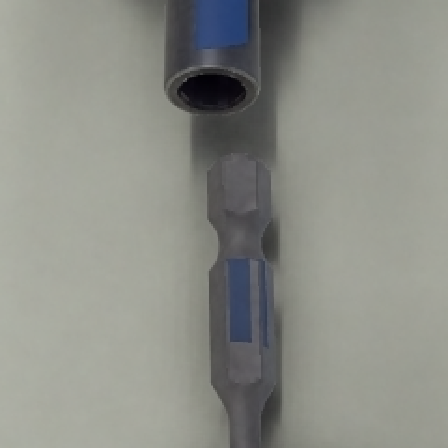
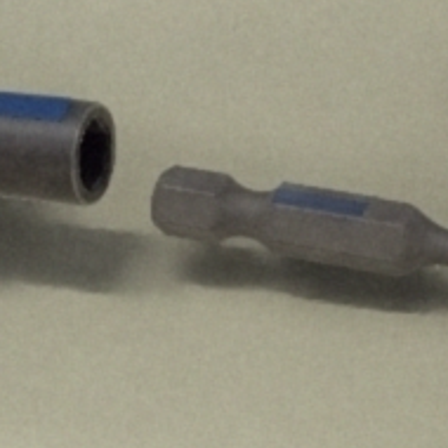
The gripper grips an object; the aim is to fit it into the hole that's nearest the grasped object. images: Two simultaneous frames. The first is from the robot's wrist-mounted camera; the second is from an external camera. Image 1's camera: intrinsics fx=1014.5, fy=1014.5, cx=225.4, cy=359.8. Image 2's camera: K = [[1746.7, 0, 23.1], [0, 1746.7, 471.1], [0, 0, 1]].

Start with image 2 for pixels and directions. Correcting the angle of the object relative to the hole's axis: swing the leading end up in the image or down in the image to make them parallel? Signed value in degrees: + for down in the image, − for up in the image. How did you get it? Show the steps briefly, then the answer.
Leading end at (159, 198)
20 mm back along its center line: (351, 231)
If it were straight, that would be at (350, 221)
The difference has a component of 9.8 px down in the image
At about 10.46 px/mm, that's 9.8 / 10.46 = 0.9 mm
Its rear end leans asin(0.9 / 20) = 3° that way, so its leading end points up in the image
=> 3

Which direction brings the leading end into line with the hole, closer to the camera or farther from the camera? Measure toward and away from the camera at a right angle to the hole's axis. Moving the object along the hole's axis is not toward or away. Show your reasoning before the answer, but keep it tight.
Image 2: leading end at (159, 198), hole at (95, 154)
Image 1: leading end at (238, 162), hole at (212, 92)
Let g be the gap along the axis, d the offset away from image 2's camera, and s the offset downward in image 2
s ≈ 3.6 mm
In image 2 it looks 7.0 mm out along the axis: 0.91 g + 0.42 d = 7.0
In image 1 it looks 2.9 mm across the axis (right is positive): 0.78 d - 0.63 s = 2.9
Solving: g = 4.6 mm, d = 6.6 mm
=> Closer

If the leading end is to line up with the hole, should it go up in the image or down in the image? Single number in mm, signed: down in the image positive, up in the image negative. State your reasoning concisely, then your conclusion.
Leading end at (159, 198), hole at (95, 154)
Gap along the axis ≈ 4.6 mm
Pushed straight in, it lands at (118, 193)
Its miss has a component of 35.9 px down in the image
Scale that way ≈ 10.08 px/mm
Offset = 35.9 / 10.08 = 3.6 mm
=> -3.6

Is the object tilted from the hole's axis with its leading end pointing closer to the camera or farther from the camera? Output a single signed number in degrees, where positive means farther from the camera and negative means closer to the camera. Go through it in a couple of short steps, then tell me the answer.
If it were straight, the object would be seen about 67° from end-on
It's seen about 71° from end-on
Its rear end leans 71 - 67 = 4° farther from the camera, so its leading end points closer to the camera
=> -4
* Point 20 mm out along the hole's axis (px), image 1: (211, 267)
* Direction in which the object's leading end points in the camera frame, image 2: [-0.91, -0.22, 0.36]
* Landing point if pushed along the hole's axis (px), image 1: (238, 125)

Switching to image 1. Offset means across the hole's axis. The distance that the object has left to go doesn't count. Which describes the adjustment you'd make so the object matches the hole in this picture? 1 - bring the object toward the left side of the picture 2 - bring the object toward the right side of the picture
1

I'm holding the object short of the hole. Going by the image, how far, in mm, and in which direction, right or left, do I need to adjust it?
2.8 mm, left

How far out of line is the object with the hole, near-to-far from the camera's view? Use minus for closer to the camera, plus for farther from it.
+7.0 mm

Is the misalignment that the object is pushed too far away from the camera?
Yes
